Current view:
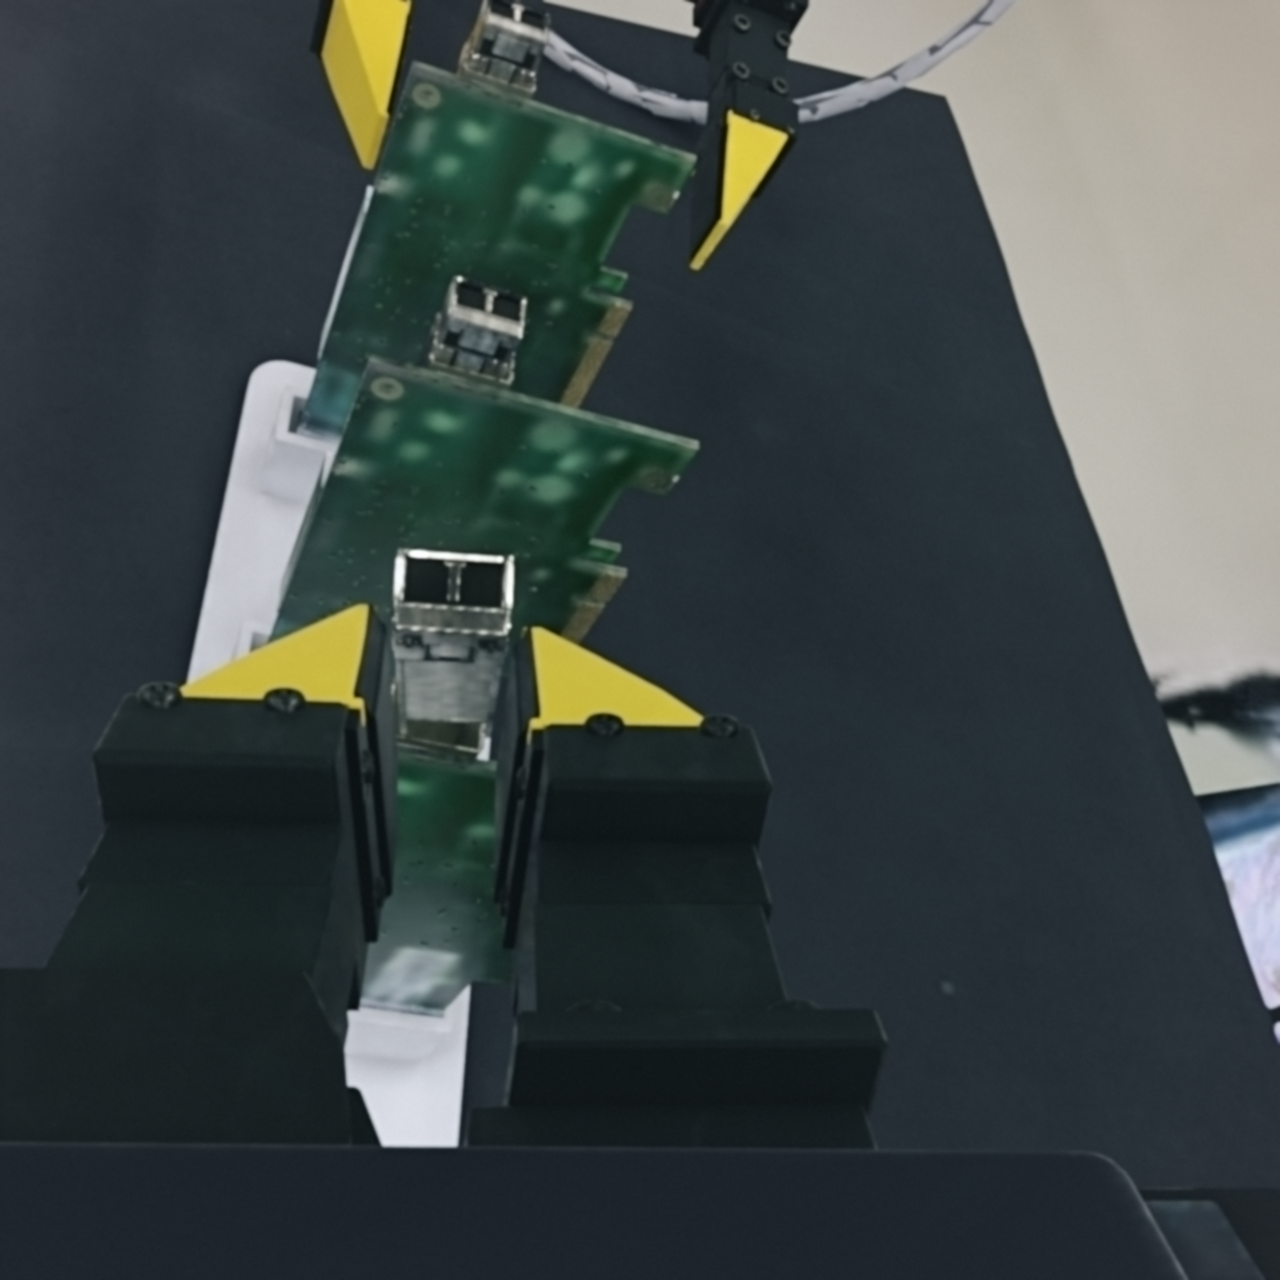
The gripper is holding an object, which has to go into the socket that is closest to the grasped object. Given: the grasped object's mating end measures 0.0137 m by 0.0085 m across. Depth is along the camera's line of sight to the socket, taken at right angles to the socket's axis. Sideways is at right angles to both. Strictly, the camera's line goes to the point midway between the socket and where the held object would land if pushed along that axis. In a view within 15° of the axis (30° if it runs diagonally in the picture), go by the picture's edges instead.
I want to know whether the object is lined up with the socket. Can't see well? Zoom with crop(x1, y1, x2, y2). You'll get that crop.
crop(360, 490, 710, 840)
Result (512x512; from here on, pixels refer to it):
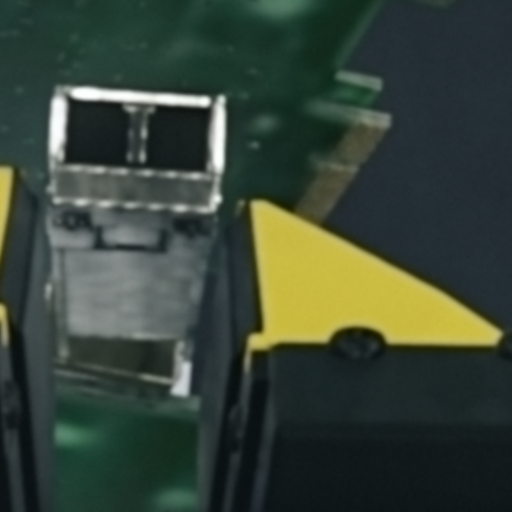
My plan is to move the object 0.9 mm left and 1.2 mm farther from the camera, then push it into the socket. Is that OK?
No. Tilt the object's back end 7° right and 18° farther from the camera, pivoting on its lower end. Roll it 3° clockwise, as seen from its back end. Then make that move, and slide it straight in.
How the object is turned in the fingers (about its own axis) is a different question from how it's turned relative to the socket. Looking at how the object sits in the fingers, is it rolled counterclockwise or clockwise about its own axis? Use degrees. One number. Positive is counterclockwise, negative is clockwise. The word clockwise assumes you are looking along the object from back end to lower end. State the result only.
-1
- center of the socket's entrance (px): (113, 328)
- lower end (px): (127, 323)
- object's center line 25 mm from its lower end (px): (130, 254)
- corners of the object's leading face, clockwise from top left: (63, 280), (195, 287), (191, 366), (57, 359)
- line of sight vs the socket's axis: 31°
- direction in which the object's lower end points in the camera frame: [-0.14, 0.30, 0.94]
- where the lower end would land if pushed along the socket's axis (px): (115, 342)
